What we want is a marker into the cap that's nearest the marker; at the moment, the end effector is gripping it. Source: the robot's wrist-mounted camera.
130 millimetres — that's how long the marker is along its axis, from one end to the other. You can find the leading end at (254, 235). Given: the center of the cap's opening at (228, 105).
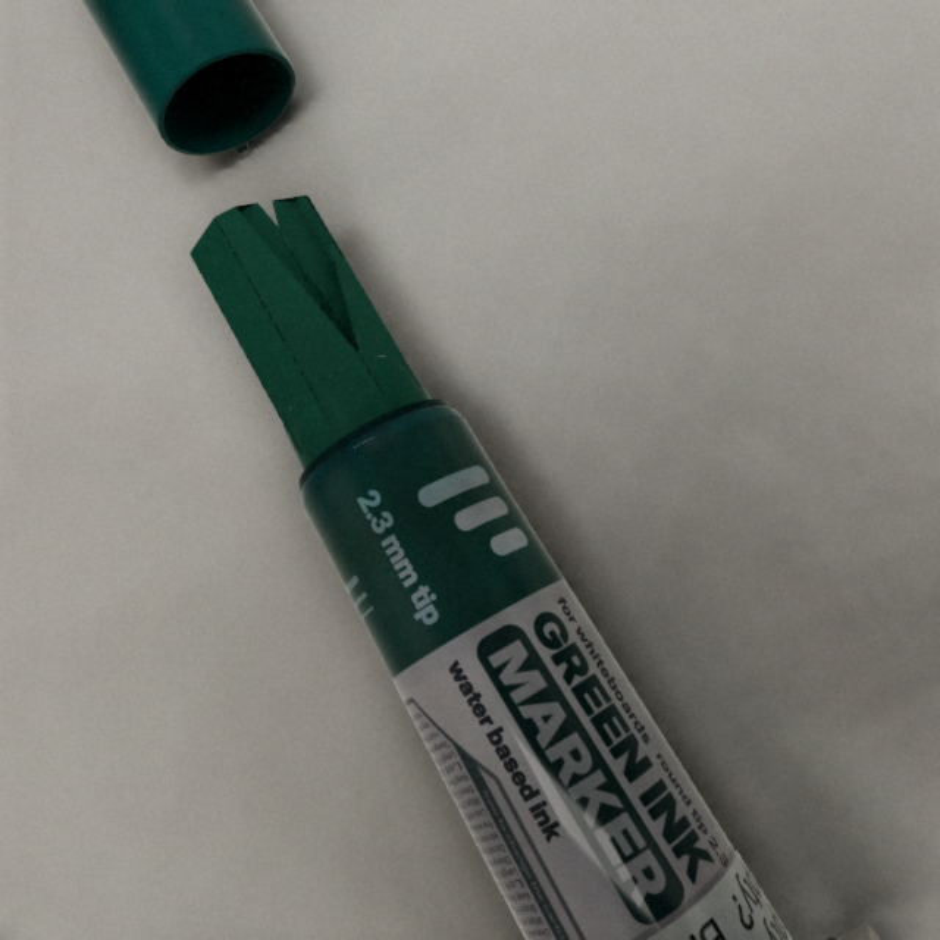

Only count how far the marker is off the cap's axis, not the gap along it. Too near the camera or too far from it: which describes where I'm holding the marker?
Too near the camera.

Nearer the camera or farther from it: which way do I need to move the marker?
Farther from it.

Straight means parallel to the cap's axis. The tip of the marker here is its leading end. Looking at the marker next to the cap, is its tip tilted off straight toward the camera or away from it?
Its tip is tilted off away from the camera.
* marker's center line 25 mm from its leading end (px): (359, 418)
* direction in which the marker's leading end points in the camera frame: [-0.50, -0.84, 0.19]

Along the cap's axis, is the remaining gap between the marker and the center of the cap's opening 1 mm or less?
no
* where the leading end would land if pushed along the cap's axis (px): (182, 113)
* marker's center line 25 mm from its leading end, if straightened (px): (363, 419)
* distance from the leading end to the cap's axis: 0.60 cm
